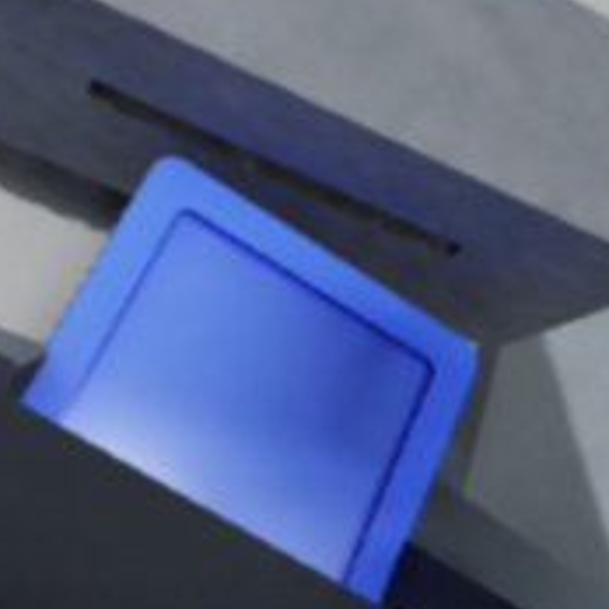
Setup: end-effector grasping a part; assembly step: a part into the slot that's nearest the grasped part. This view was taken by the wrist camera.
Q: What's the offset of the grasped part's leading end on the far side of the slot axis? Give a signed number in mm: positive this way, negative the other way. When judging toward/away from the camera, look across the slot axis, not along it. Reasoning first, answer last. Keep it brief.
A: Leading end at (325, 255), slot at (281, 174)
Gap along the axis ≈ 7.4 mm
Pushed straight in, it lands at (335, 219)
Its miss has a component of 28.8 px to the far side
Scale that way ≈ 2.92 px/mm
Offset = 28.8 / 2.92 = 9.9 mm
Answer: +9.9
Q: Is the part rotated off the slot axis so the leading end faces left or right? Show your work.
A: Leading end at (325, 255)
30 mm back along its center line: (254, 399)
If it were straight, that would be at (281, 410)
The difference has a component of 28.7 px left
At about 5.99 px/mm, that's 28.7 / 5.99 = 4.8 mm
Its tail end leans asin(4.8 / 30) = 9° that way, so its leading end points right
Answer: right
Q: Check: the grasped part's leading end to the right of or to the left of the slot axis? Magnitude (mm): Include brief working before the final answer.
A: Leading end at (325, 255), slot at (281, 174)
Gap along the axis ≈ 7.4 mm
Pushed straight in, it lands at (335, 219)
Its miss has a component of 65.6 px right
Scale that way ≈ 5.67 px/mm
Offset = 65.6 / 5.67 = 11.6 mm
Answer: 11.6 mm right
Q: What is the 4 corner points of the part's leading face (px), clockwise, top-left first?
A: (170, 148), (480, 346), (466, 351), (163, 159)
